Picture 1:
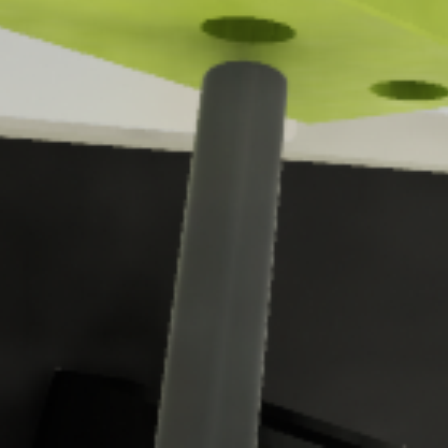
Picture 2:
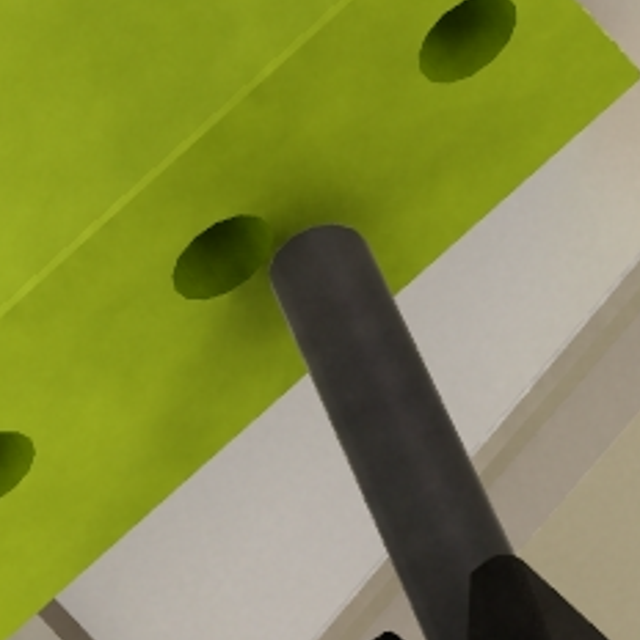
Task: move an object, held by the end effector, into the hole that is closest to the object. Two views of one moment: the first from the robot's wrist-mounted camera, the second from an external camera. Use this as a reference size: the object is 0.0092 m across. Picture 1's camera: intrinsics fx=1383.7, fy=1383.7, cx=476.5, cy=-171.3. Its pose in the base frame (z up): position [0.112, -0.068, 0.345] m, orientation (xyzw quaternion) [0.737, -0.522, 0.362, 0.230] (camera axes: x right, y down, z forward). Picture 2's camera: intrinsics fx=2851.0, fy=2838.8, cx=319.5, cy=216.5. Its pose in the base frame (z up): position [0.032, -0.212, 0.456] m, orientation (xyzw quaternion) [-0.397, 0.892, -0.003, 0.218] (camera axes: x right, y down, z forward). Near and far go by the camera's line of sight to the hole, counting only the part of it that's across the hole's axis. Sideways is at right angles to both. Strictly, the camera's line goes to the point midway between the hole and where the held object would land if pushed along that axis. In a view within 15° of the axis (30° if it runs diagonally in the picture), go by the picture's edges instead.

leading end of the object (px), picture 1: (246, 76)
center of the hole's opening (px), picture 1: (248, 30)
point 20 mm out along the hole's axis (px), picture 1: (227, 231)
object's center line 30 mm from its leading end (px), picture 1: (214, 368)
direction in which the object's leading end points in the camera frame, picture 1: [0.00, -0.81, 0.59]
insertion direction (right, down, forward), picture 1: [0.03, -0.91, 0.41]
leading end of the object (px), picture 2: (315, 256)
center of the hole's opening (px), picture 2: (222, 257)
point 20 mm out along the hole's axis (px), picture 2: (340, 419)
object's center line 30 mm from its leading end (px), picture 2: (435, 519)
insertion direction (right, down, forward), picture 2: [-0.50, -0.66, 0.57]
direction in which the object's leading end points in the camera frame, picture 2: [-0.32, -0.69, 0.65]
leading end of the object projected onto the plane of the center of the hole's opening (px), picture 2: (299, 234)
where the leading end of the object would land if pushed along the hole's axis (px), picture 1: (248, 50)

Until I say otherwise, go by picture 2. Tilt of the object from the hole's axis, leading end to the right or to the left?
right

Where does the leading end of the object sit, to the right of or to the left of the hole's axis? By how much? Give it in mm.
right, 6.5 mm

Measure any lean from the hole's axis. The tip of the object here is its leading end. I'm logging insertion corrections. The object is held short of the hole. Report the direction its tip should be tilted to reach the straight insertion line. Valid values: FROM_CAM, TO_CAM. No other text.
TO_CAM

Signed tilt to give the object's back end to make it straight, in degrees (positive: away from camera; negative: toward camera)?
+6°

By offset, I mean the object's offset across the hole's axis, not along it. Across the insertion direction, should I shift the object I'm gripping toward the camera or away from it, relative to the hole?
I should shift it toward the camera.

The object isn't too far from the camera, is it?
Yes, it is.
